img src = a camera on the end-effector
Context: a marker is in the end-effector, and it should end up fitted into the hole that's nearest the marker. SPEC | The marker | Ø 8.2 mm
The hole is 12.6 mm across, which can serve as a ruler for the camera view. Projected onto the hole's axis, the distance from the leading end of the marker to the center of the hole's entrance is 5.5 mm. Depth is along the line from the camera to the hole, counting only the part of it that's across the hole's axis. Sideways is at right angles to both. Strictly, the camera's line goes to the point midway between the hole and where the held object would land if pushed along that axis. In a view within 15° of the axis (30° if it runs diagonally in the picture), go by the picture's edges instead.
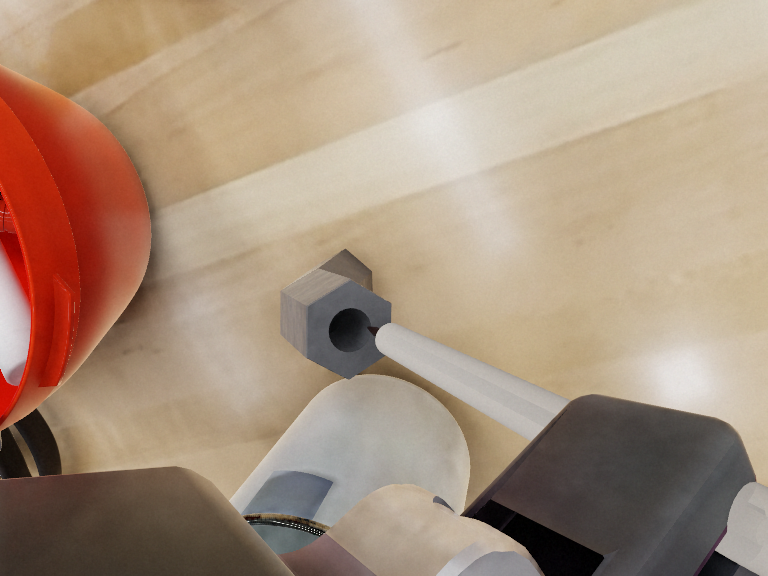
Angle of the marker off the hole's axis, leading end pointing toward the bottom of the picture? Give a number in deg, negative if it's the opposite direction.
0
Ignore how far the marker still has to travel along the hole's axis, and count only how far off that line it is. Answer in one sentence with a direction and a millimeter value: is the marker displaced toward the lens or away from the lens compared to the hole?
It is displaced 2.2 mm away from the lens.
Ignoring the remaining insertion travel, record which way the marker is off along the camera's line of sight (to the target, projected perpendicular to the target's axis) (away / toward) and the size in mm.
Away, 2.2 mm
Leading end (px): (368, 327)
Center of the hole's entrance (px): (350, 330)
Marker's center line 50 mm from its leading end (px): (456, 372)
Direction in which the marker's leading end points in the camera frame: [-0.37, -0.12, 0.92]
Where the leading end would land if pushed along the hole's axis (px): (361, 324)
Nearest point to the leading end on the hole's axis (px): (356, 334)
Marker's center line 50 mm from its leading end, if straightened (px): (455, 373)
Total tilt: 0°
